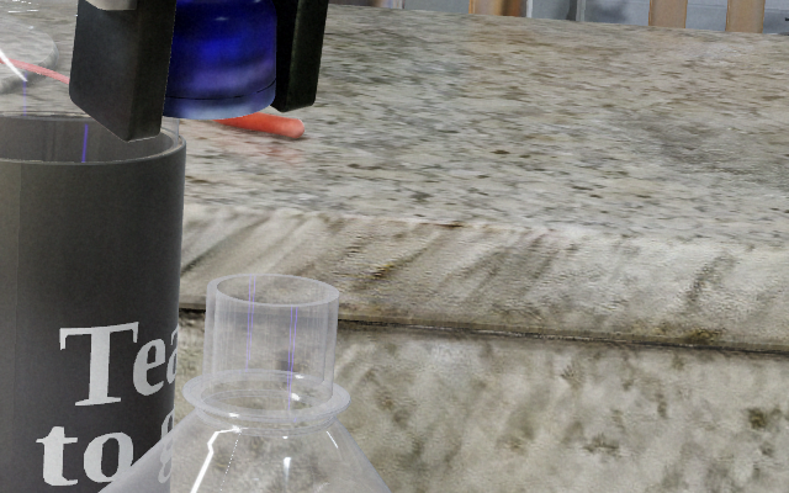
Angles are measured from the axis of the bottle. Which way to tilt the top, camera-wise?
Away from the camera.
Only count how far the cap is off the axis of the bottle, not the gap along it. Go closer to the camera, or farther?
Closer.
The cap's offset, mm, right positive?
-16.9 mm
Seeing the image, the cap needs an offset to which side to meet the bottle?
The right
